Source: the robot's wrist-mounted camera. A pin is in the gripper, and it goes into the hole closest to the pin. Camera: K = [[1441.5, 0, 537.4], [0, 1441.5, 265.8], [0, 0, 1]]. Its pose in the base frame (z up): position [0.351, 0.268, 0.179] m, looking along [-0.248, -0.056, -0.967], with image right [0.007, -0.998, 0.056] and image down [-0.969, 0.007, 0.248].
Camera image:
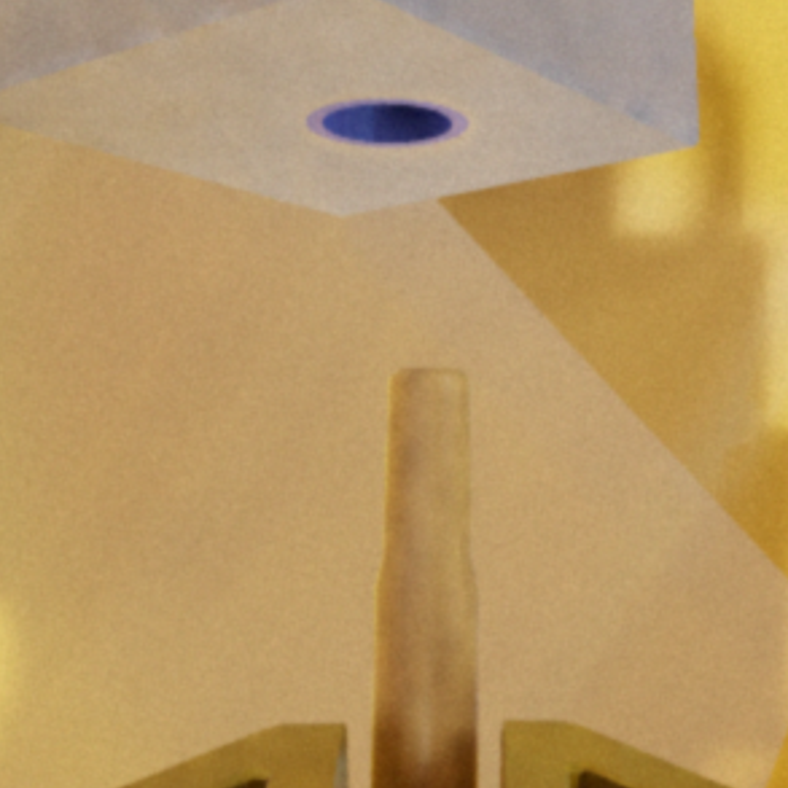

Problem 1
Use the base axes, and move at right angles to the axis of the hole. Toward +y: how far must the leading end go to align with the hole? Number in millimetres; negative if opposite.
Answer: 3.2
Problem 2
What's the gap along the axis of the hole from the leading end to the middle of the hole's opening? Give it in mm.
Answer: 19.3 mm
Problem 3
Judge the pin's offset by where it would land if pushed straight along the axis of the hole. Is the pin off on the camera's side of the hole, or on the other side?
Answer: the camera's side
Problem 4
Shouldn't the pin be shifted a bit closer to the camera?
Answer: No
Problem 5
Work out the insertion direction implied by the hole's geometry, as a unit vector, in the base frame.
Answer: [0.90, 0.00, -0.44]
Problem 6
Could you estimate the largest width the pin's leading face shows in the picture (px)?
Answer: 83
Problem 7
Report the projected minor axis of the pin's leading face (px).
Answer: 4
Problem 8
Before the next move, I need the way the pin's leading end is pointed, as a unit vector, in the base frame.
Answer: [0.93, -0.02, -0.36]
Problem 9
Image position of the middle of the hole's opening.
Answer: (387, 124)
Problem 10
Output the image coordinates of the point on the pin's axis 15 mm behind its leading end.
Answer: (426, 595)
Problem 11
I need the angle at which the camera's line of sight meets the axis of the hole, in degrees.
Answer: 73
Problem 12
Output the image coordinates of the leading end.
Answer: (429, 369)
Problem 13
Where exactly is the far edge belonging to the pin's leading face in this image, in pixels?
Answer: (429, 371)
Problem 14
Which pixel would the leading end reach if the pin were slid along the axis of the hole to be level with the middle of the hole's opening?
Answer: (428, 97)
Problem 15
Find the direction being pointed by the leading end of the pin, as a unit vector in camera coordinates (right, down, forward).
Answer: [0.00, -0.99, 0.12]
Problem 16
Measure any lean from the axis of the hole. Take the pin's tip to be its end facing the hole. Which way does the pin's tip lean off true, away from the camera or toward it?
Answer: Toward
